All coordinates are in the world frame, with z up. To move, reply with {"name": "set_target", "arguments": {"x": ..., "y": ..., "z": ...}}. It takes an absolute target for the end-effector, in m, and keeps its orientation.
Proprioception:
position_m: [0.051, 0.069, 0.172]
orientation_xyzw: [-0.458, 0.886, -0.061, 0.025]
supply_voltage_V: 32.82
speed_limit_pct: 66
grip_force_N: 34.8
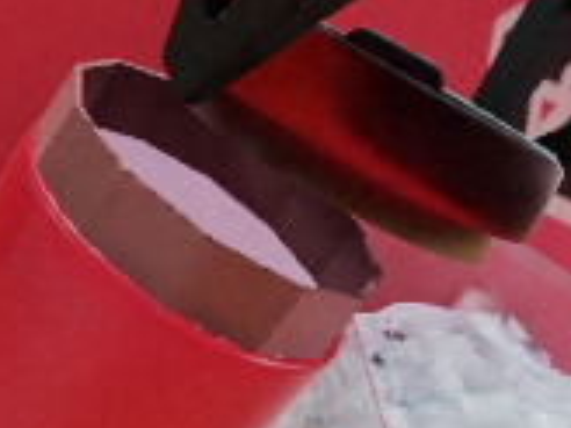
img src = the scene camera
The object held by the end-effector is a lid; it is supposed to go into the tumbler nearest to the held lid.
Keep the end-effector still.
{"name": "set_target", "arguments": {"x": 0.051, "y": 0.069, "z": 0.172}}
